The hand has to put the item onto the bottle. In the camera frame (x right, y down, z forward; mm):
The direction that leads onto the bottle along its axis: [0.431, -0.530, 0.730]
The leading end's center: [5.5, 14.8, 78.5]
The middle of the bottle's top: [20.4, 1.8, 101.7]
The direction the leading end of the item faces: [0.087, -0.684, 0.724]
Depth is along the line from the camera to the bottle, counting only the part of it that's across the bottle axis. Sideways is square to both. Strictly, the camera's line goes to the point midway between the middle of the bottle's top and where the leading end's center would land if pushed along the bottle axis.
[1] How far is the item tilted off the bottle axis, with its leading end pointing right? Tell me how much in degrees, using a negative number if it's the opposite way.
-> -22
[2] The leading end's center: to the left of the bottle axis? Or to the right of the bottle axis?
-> left
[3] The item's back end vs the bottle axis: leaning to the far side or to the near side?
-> far side
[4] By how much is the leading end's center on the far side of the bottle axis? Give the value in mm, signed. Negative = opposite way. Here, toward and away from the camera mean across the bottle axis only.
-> -2.3
